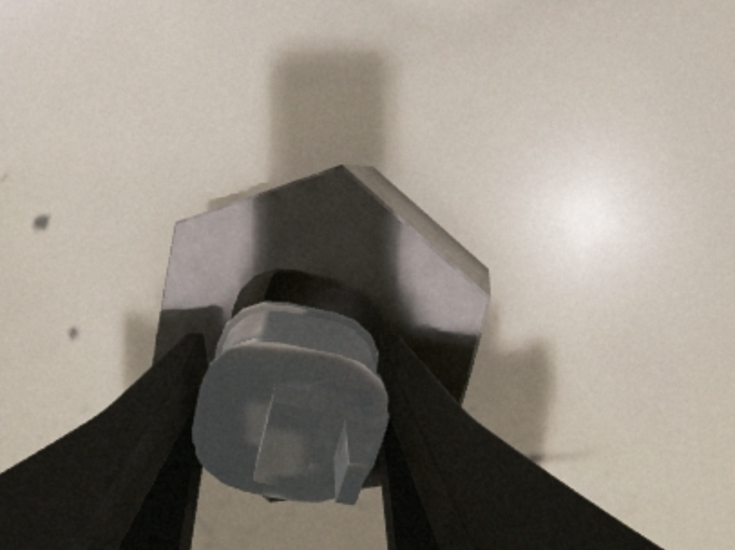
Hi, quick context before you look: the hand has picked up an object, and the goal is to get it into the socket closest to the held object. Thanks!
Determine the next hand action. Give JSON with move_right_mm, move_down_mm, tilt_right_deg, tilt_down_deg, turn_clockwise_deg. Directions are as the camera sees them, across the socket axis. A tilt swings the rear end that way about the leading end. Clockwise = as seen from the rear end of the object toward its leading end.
{"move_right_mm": 0.0, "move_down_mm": -3.8, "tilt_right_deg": -16, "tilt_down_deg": -8, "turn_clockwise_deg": 0}
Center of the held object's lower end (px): [293, 377]
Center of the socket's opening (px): [302, 351]
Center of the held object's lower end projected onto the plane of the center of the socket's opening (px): [302, 368]
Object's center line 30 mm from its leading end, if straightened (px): [231, 437]
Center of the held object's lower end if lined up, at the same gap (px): [293, 359]
